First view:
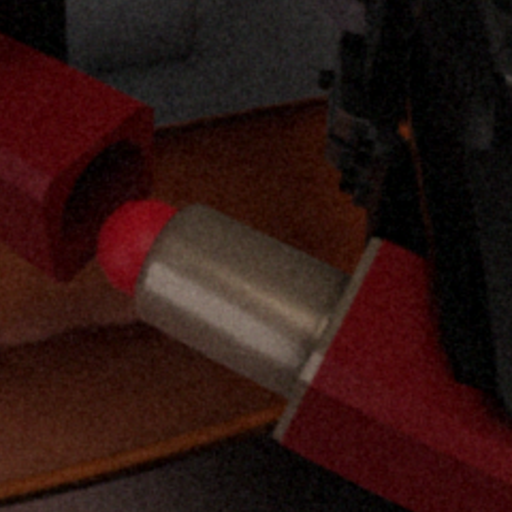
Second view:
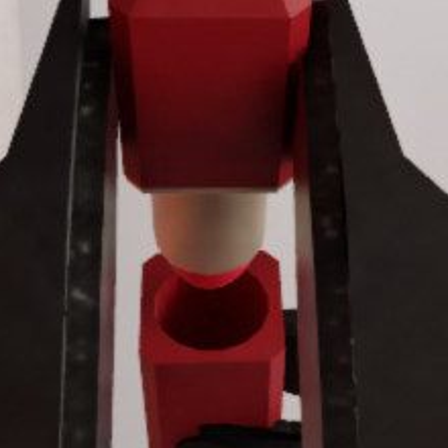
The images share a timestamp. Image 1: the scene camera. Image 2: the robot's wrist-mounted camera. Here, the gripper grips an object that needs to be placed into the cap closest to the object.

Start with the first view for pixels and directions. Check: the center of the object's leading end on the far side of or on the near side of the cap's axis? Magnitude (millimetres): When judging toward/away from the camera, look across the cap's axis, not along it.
near side, 2 mm
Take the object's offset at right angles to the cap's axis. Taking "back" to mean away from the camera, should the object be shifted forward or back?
back
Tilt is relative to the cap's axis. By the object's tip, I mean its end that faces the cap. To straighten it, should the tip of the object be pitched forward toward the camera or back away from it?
The tip should be pitched back away from the camera.
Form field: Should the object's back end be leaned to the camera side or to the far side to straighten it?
The back end should be leaned 2° to the camera side.
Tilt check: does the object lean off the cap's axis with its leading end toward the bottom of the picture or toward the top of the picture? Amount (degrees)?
down, 5°
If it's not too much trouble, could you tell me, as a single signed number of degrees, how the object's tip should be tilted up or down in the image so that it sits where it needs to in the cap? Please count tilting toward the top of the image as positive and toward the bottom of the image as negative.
+5°
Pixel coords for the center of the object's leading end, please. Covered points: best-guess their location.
(108, 228)
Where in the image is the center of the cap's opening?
(104, 196)
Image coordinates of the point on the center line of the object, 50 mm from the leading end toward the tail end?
(481, 417)
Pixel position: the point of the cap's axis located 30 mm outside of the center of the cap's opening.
(304, 320)
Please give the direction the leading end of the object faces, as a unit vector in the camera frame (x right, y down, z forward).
[-0.84, -0.41, 0.35]
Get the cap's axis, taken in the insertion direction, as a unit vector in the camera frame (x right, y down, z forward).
[-0.79, -0.48, 0.39]
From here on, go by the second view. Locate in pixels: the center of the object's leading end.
(209, 269)
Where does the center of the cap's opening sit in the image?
(211, 304)
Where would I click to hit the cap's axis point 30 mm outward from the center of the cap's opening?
(208, 154)
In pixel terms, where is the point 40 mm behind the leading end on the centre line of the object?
(209, 70)
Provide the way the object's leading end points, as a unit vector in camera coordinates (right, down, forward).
[-0.05, 0.62, 0.79]
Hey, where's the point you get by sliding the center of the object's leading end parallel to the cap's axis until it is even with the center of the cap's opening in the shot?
(210, 285)
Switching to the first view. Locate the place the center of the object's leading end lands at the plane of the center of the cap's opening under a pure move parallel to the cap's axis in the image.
(85, 214)
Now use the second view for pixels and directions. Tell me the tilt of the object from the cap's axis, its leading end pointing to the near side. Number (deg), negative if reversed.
-5
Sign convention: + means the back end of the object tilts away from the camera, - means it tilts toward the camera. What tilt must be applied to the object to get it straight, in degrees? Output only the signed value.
+5
